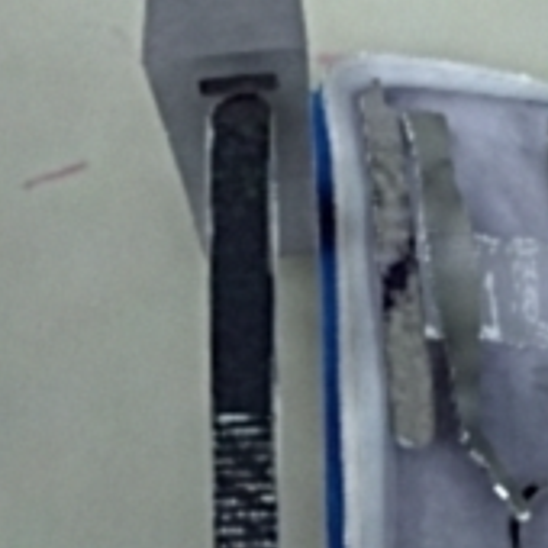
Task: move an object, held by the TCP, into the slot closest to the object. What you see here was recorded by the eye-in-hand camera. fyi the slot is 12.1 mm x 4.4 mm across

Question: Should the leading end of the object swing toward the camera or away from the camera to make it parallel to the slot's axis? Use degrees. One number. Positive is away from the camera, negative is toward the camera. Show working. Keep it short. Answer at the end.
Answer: Leading end at [240, 96]
50 mm back along its center line: [244, 344]
If it were straight, that would be at [250, 334]
The difference has a component of 10.7 px away from the camera
At about 3.34 px/mm, that's 10.7 / 3.34 = 3.2 mm
Its tail end leans asin(3.2 / 50) = 4° that way, so its leading end points toward the camera
=> +4

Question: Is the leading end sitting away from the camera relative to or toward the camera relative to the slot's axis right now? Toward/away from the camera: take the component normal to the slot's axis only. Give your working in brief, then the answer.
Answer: Leading end at [240, 96], slot at [238, 84]
Gap along the axis ≈ 0.7 mm
Pushed straight in, it lands at [239, 93]
Its miss has a component of 9.7 px away from the camera
Scale that way ≈ 4.04 px/mm
Offset = 9.7 / 4.04 = 2.4 mm
=> Away
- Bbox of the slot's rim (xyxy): [196, 71, 279, 97]
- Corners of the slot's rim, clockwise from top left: [196, 79], [277, 71], [279, 89], [201, 97]
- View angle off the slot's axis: 41°
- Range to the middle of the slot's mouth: 13.5 cm
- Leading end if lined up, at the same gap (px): [238, 86]
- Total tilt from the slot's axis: 4°
